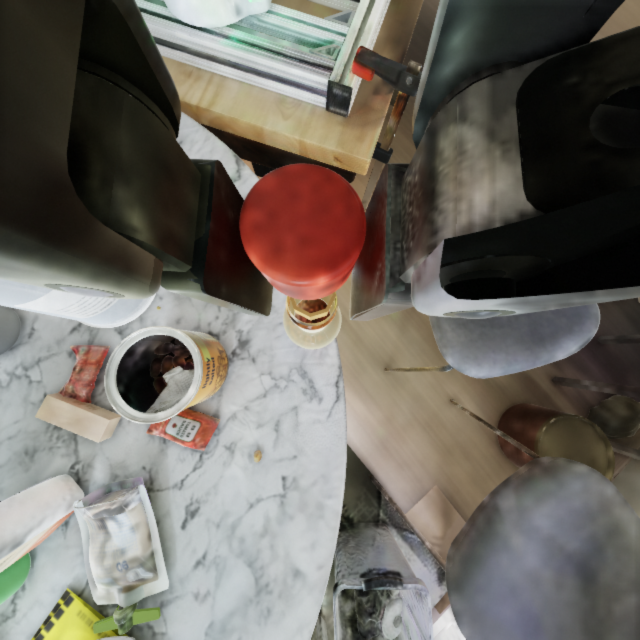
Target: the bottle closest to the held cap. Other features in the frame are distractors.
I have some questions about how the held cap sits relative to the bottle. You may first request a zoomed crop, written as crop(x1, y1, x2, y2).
crop(220, 170, 390, 340)
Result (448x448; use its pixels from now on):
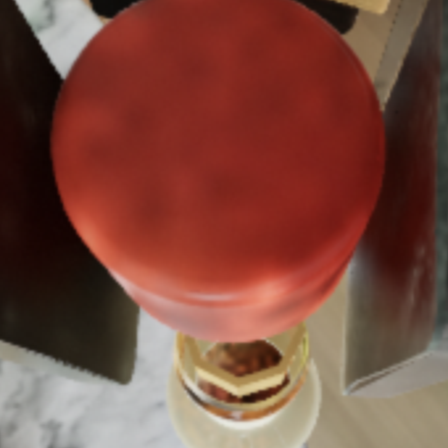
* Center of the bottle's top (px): (243, 324)
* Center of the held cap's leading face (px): (230, 216)
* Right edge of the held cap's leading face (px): (359, 209)
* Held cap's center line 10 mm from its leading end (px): (224, 158)
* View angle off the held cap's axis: 25°
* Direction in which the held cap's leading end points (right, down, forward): [-0.02, 0.12, 0.99]
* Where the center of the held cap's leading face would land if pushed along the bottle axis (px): (237, 315)
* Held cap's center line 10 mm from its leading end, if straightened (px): (225, 155)
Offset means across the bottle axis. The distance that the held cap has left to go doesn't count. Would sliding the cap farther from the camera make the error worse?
Yes
